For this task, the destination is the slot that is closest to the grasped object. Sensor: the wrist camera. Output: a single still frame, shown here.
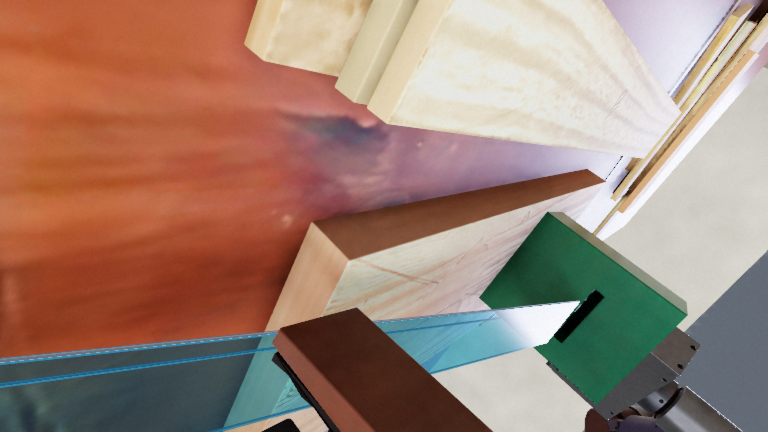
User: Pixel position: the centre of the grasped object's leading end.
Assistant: (562, 322)

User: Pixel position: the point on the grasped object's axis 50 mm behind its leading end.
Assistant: (529, 328)

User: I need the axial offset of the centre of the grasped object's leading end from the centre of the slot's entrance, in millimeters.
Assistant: 2.5 mm

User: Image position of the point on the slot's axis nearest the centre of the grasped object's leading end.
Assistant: (577, 317)

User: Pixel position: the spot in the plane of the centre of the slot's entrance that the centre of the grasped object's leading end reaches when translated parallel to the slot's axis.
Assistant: (563, 321)

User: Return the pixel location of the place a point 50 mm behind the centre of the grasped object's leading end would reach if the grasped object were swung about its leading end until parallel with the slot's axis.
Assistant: (541, 341)

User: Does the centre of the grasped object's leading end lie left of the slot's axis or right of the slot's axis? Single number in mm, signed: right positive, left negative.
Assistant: -8.0

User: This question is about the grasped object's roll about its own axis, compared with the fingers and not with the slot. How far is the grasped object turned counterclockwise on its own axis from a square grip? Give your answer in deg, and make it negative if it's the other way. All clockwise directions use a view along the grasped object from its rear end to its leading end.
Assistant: 1.5

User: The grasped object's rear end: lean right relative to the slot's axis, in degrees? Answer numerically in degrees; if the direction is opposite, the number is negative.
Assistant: -7.5

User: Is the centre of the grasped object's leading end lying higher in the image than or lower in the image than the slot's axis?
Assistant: lower

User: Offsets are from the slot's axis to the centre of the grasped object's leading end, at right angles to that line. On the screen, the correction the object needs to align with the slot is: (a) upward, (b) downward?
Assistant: (a) upward

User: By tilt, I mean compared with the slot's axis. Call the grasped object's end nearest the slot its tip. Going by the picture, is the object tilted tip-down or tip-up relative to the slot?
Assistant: tip-down

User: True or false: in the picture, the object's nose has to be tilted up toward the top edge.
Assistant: True

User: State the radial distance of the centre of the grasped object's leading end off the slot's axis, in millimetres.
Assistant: 8.8 mm
